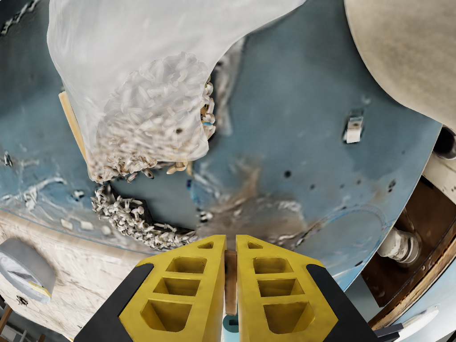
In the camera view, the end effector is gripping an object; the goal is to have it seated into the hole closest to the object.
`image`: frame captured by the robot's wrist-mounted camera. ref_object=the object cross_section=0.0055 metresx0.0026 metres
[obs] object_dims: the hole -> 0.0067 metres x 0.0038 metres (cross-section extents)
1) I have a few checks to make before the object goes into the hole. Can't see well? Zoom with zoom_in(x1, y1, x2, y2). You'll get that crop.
zoom_in(180, 242, 280, 342)
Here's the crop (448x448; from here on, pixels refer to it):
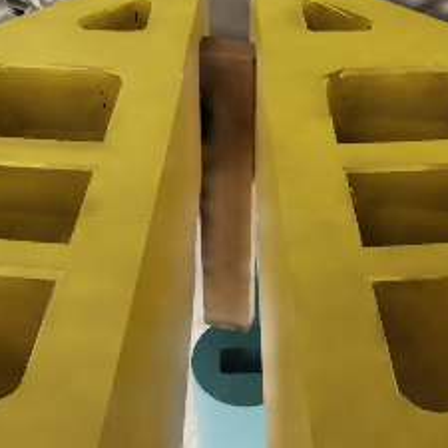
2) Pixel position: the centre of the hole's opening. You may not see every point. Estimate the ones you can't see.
(245, 360)
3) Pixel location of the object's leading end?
(228, 321)
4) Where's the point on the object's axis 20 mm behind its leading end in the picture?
(228, 222)
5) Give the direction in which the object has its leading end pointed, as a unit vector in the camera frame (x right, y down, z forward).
[0.01, 0.92, 0.39]
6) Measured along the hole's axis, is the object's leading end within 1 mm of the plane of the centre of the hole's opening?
no
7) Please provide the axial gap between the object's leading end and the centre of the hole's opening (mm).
12.9
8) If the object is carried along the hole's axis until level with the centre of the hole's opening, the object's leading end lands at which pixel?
(229, 365)
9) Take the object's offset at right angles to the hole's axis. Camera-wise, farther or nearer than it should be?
Nearer
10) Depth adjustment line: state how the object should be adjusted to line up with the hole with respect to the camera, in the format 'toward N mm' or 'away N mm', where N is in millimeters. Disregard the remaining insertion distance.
away 0.8 mm
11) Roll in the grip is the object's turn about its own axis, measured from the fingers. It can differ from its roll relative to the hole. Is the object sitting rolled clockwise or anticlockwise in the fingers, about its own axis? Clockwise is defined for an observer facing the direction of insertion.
clockwise
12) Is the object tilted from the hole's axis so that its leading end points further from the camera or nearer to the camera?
nearer
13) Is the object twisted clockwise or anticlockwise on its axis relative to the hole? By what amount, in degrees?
13° clockwise
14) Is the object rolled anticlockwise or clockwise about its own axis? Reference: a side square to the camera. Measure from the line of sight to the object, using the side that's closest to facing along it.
clockwise
